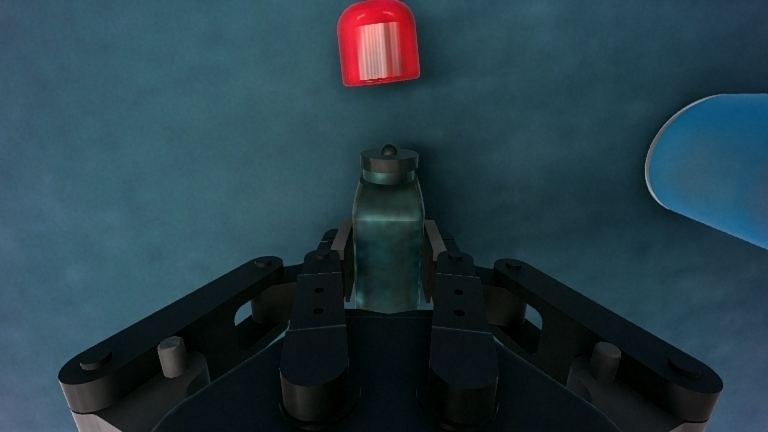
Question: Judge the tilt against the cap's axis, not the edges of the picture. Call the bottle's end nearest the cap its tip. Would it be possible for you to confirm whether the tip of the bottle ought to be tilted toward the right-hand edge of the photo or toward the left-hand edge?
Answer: It ought to be tilted toward the left-hand edge.
